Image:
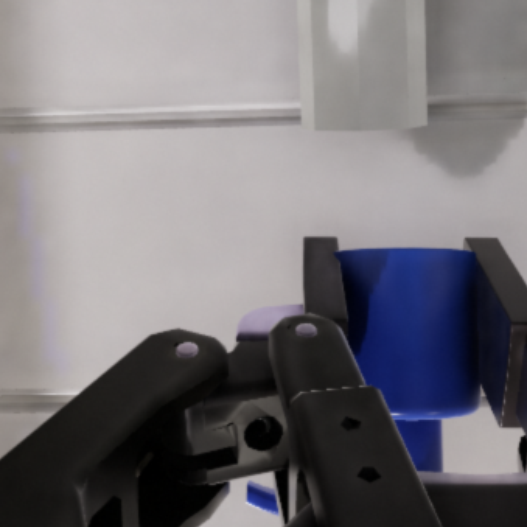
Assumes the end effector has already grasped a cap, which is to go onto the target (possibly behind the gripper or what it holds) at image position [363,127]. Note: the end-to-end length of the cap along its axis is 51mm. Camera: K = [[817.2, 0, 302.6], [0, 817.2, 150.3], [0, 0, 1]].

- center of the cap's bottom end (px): (402, 253)
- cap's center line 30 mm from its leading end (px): (405, 404)
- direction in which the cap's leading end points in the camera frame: [0.00, -0.98, 0.19]
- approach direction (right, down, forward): [-0.03, -1.00, -0.09]
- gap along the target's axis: 0.0264 m
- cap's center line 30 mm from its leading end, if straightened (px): (405, 394)
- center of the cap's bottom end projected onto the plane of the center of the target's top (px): (399, 125)

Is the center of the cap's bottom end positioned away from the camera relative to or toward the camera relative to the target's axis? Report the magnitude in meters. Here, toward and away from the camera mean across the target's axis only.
Can't tell exactly from this view: probably between 0.0050 m toward and 0.0160 m away. I'd look again from closer, or from another side.

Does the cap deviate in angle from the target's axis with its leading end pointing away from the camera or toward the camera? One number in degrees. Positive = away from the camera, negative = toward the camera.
16

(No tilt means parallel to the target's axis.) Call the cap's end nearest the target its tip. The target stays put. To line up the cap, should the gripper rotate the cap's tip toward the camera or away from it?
Rotate the tip 16° toward the camera.
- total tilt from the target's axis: 16°
